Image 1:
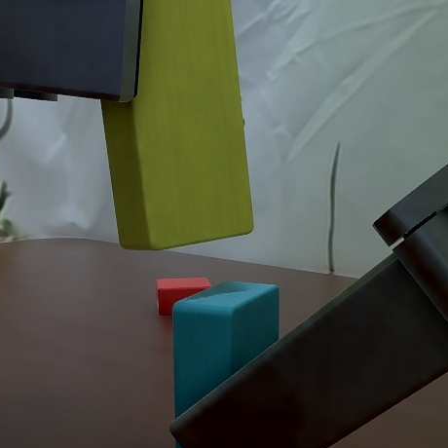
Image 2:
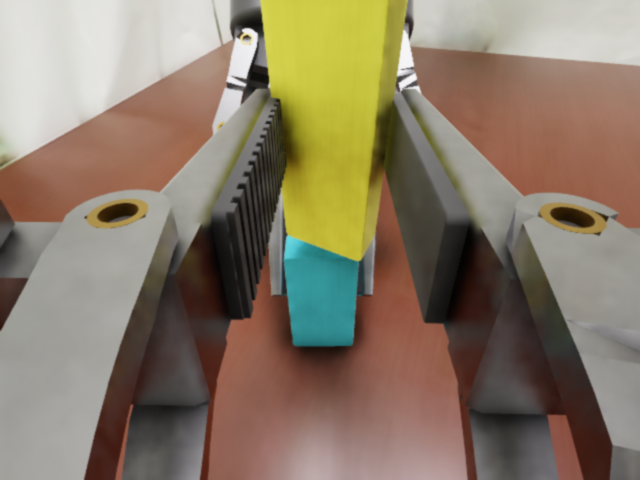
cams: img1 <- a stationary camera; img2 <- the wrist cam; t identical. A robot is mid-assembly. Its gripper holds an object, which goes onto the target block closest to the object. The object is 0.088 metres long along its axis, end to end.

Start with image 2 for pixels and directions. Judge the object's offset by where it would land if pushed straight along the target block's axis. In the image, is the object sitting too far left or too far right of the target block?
Right
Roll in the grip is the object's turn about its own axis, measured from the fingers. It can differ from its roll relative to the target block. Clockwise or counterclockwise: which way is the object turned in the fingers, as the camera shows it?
clockwise
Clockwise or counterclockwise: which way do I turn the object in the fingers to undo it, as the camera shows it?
counterclockwise
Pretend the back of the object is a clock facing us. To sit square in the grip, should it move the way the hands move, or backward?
It should move backward, 25°.
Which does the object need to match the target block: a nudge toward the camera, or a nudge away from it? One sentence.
It needs a nudge away from the camera.
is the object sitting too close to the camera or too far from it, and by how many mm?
too close to the camera, 8.0 mm
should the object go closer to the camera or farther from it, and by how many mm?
farther from the camera, 8.0 mm
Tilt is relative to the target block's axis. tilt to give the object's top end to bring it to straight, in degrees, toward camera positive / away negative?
-6°
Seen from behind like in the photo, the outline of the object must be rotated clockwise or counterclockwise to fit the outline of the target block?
counterclockwise
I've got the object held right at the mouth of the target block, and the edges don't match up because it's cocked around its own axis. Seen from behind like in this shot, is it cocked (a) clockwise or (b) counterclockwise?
a
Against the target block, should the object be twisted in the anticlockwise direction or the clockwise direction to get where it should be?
anticlockwise
